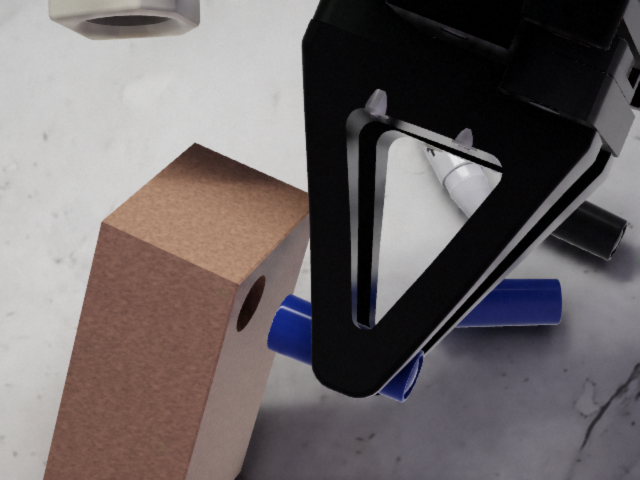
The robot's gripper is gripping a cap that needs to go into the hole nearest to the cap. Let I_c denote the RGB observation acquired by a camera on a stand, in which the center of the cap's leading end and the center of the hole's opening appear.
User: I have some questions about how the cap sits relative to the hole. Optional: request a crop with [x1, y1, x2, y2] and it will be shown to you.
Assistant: [220, 210, 470, 460]
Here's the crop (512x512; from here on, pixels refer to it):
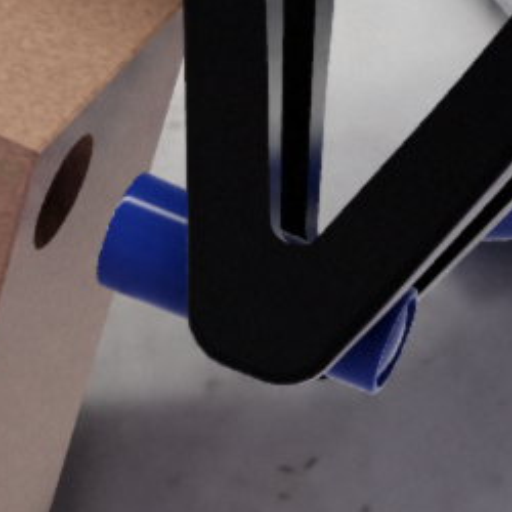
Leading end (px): (122, 228)
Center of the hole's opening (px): (63, 191)
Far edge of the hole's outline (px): (76, 197)
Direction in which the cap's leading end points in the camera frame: [-0.90, -0.36, 0.24]
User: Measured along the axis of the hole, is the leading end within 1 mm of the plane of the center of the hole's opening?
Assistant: No
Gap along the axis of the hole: 8.5 mm
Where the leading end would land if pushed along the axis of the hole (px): (57, 198)
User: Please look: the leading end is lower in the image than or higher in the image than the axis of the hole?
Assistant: Lower
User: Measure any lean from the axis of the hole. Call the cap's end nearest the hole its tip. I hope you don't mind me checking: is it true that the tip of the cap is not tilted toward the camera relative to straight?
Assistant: Yes
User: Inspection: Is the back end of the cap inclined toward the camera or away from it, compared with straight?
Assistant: The back end is inclined 2° toward the camera.
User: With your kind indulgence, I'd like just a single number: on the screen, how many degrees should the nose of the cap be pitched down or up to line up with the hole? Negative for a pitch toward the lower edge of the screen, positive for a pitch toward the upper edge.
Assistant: +2°
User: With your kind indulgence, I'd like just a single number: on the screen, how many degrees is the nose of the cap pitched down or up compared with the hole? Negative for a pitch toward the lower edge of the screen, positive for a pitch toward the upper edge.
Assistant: -2°
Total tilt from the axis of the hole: 3°
